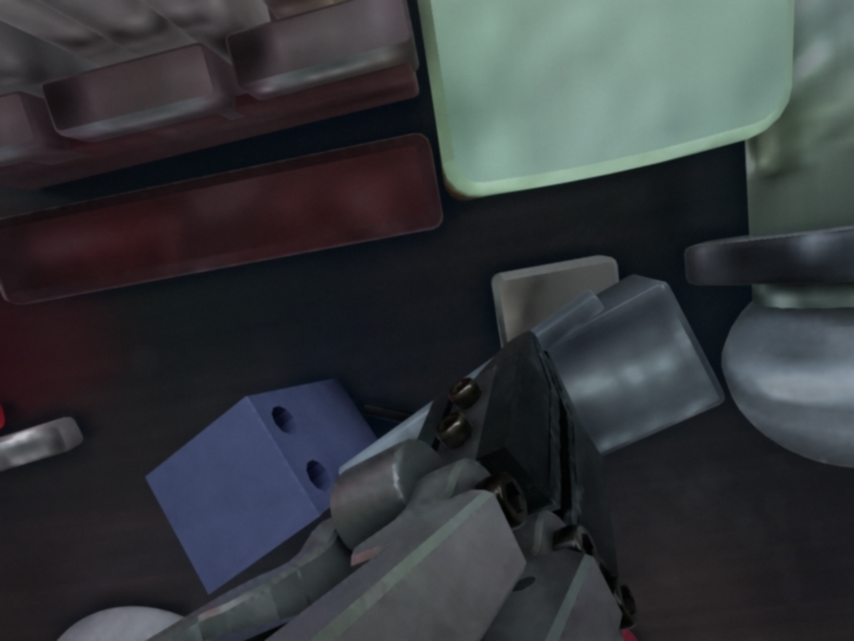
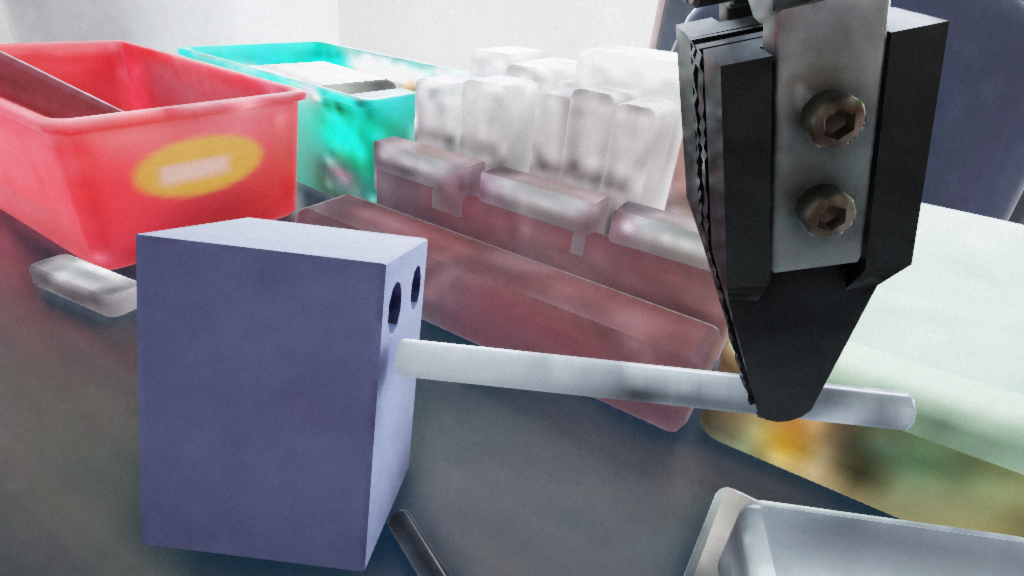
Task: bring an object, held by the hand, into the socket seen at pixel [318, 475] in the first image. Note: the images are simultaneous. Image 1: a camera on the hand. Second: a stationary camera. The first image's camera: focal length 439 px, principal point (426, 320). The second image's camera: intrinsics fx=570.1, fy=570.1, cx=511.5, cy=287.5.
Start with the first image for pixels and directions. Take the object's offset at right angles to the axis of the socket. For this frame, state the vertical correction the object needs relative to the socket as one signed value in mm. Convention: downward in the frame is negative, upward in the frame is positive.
+5 mm
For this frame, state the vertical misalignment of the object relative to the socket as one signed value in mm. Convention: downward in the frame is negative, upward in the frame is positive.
-5 mm
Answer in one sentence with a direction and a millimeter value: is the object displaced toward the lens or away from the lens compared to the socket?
It is displaced 7 mm away from the lens.
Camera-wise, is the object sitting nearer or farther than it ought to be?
farther
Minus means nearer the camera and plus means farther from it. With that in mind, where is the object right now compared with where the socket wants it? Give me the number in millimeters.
+7 mm
